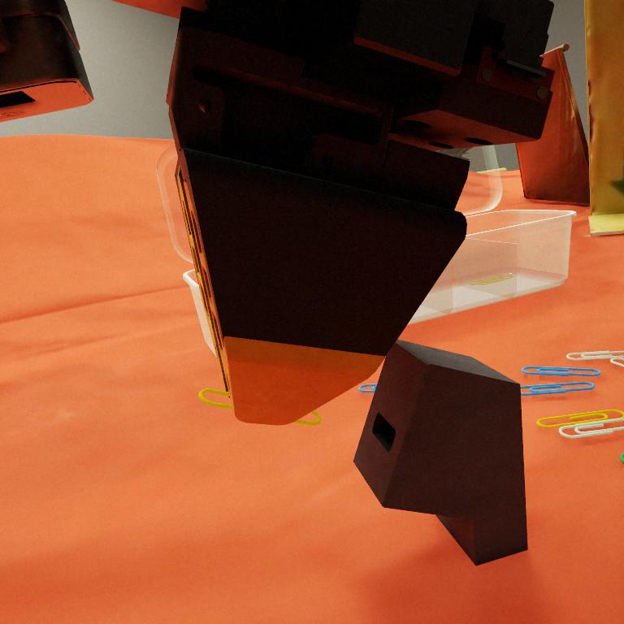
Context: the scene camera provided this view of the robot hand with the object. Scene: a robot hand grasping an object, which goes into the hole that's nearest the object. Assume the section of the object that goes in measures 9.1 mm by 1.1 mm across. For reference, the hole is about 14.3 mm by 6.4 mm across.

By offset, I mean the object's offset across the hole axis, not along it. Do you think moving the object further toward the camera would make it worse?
No

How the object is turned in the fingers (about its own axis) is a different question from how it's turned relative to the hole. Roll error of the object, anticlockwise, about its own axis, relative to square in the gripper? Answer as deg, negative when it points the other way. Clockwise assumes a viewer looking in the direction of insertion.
-10

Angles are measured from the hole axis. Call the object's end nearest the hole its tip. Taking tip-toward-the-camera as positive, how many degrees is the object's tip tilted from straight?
-3 degrees
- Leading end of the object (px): [320, 418]
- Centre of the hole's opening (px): [383, 431]
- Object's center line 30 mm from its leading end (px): [217, 400]
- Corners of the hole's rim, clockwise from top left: [377, 410], [396, 431], [389, 454], [371, 431]
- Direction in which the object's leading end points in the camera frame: [0.91, 0.22, 0.34]
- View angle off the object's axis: 67°
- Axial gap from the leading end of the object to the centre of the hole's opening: 15.7 mm
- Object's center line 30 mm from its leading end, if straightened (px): [216, 398]
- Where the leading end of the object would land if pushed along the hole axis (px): [371, 427]
